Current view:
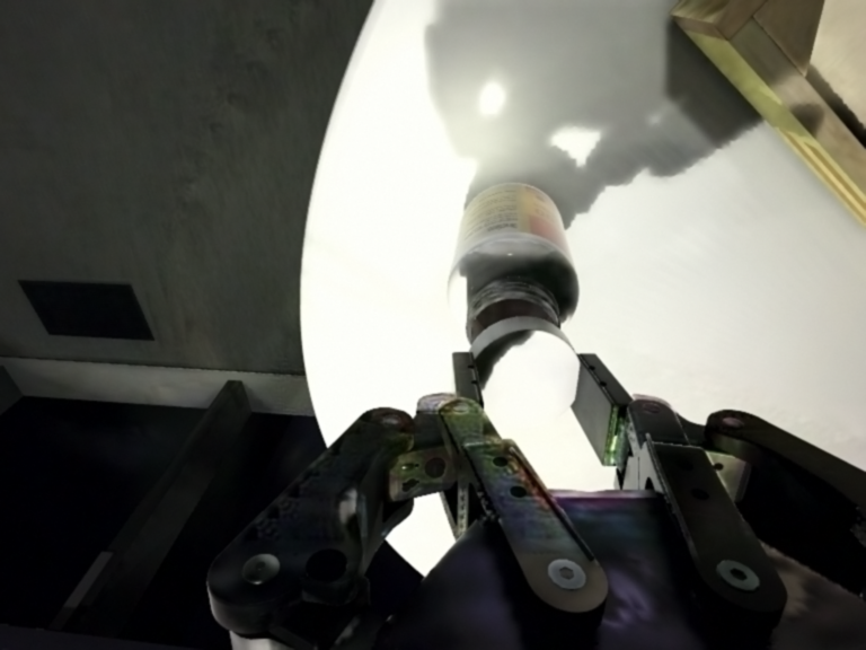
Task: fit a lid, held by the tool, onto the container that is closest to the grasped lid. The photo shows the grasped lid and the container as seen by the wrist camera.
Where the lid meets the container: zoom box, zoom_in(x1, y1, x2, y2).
zoom_in(430, 280, 600, 450)
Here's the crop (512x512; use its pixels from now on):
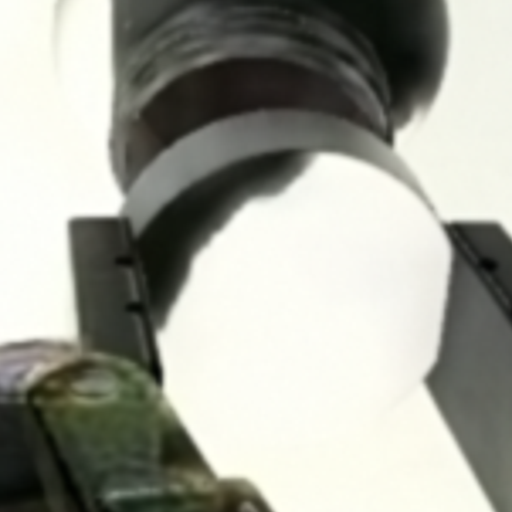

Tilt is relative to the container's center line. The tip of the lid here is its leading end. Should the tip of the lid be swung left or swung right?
It should be swung right.

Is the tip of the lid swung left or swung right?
It's swung left.

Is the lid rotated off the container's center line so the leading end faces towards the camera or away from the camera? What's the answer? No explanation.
Away

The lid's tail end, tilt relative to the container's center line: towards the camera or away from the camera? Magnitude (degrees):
12° towards

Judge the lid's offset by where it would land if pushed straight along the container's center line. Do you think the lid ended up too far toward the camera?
No

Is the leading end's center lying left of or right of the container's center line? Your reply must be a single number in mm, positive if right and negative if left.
2

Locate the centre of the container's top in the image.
(249, 163)

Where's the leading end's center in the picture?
(270, 260)

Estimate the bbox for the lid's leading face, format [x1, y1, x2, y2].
[108, 109, 434, 398]

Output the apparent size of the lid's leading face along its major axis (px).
330

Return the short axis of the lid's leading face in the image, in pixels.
285

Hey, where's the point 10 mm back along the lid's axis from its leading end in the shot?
(285, 300)

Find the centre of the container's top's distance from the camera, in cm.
18.5 cm

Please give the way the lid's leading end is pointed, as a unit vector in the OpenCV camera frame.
[-0.01, -0.39, 0.92]

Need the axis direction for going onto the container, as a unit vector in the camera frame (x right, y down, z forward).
[0.12, -0.58, 0.80]

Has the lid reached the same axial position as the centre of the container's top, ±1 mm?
No

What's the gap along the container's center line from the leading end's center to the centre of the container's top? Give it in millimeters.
14 mm

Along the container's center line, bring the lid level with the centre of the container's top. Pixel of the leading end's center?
(267, 189)

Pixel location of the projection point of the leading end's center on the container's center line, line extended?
(251, 233)

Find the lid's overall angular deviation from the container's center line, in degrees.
15
